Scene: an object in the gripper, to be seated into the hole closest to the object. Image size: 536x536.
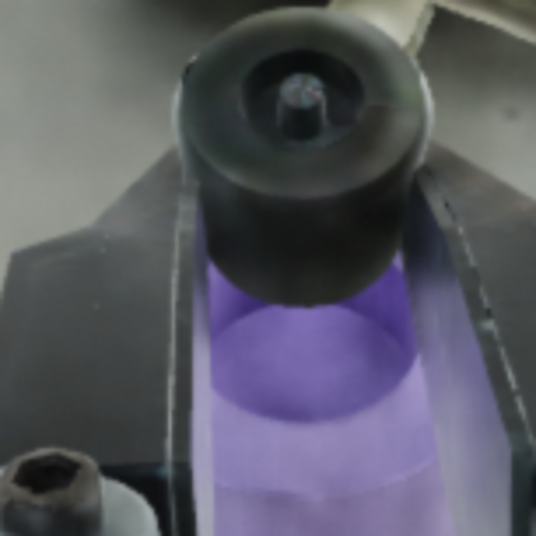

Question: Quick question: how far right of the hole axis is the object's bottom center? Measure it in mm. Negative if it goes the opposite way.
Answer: 0
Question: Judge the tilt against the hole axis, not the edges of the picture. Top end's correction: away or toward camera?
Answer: away
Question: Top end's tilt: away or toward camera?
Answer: toward
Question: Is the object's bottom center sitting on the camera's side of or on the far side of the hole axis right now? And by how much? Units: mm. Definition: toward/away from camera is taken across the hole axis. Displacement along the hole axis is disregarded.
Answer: camera's side, 3 mm
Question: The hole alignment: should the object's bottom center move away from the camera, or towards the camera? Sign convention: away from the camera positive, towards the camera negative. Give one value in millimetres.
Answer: 3
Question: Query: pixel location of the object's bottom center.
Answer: (301, 229)
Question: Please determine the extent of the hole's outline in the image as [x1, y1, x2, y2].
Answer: [183, 230, 422, 422]
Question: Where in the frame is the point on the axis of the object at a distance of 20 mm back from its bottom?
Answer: (301, 89)
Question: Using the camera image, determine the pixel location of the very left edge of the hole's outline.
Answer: (183, 323)
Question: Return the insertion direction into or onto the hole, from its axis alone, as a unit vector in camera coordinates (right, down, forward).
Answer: [0.08, 0.66, 0.74]
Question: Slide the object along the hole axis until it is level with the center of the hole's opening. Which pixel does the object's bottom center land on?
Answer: (304, 342)
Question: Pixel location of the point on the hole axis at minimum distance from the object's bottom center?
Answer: (299, 207)
